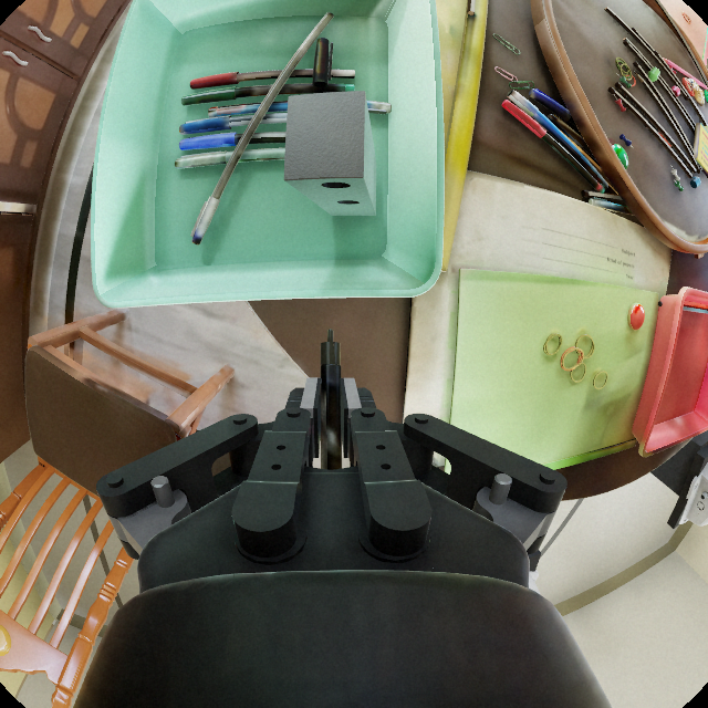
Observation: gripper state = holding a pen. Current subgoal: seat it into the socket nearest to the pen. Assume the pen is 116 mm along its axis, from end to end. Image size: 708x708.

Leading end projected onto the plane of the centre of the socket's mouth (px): (332, 187)
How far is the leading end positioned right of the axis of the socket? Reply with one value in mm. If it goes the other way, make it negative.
-1.7
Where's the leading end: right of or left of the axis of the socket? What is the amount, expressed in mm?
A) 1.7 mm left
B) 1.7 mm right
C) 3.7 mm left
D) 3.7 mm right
A
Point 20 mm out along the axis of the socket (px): (335, 227)
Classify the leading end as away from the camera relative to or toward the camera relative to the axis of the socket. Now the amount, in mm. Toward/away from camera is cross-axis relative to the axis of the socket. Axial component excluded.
Hard to tell from this view: probably between 3.0 mm away and 13.0 mm away. A closer look or another angle would help.
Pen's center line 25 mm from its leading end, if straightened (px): (330, 377)
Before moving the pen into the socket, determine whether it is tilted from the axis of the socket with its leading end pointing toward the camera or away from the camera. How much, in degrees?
Away, 25°
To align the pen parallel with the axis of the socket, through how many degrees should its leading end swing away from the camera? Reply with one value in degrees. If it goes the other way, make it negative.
-25
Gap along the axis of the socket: 68.3 mm
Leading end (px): (330, 328)
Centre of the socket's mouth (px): (336, 185)
